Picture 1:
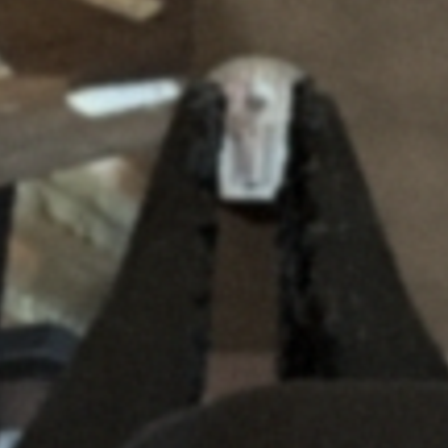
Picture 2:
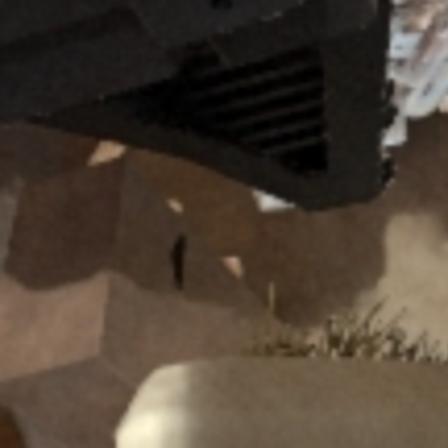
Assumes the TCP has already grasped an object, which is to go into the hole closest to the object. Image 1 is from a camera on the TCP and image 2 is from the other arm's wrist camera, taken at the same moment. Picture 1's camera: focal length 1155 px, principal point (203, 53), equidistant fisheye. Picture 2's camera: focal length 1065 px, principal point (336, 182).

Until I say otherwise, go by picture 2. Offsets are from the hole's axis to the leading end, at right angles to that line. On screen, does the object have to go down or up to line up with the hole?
Down
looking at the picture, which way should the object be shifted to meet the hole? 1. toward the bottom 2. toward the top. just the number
1
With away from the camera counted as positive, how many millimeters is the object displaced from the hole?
-5 mm
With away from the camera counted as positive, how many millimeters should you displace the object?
5 mm
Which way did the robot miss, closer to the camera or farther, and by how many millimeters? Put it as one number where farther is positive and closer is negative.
-5 mm
